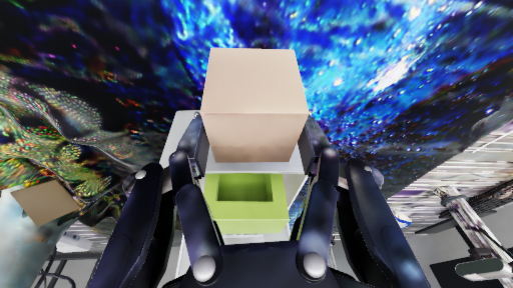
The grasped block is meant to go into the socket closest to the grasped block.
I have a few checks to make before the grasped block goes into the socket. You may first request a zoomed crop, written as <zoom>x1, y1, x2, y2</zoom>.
<zoom>120, 30, 340, 250</zoom>
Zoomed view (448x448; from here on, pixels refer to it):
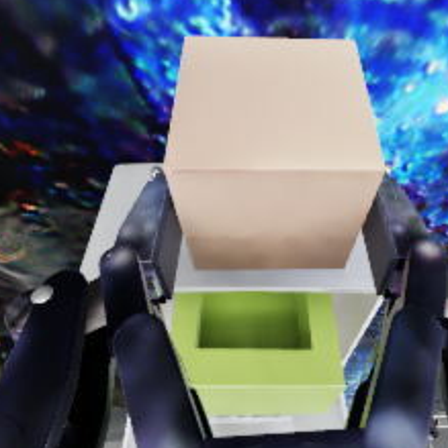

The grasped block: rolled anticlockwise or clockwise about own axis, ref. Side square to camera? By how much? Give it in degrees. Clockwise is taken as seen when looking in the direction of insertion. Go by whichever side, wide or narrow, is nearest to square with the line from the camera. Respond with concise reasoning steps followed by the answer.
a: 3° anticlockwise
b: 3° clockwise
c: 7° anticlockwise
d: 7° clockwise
Across its leading end, its midline runs from [199, 208] to [336, 208]
Square to the camera, that would run from [200, 205] to [336, 211]
So it's rolled about 3° anticlockwise
Final answer: a

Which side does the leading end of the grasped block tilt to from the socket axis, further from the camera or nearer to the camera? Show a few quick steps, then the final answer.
If it were straight, the grasped block would be seen about 45° from end-on
It's seen about 36° from end-on
Its rear end leans 45 - 36 = 9° nearer to the camera, so its leading end points further from the camera
Final answer: Further

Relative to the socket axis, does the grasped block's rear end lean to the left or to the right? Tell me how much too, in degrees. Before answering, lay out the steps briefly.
Leading end at [268, 208]
50 mm back along its center line: [272, 116]
If it were straight, that would be at [285, 104]
The difference has a component of 10.9 px to the left
At about 3.08 px/mm, that's 10.9 / 3.08 = 3.5 mm
Its rear end leans asin(3.5 / 50) = 4° that way, so its leading end points to the right
Final answer: 4° left
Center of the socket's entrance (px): [254, 297]
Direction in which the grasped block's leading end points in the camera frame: [-0.05, 0.53, 0.84]
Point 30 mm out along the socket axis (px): [259, 266]
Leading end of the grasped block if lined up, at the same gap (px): [269, 209]
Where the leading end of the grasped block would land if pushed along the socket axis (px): [253, 296]
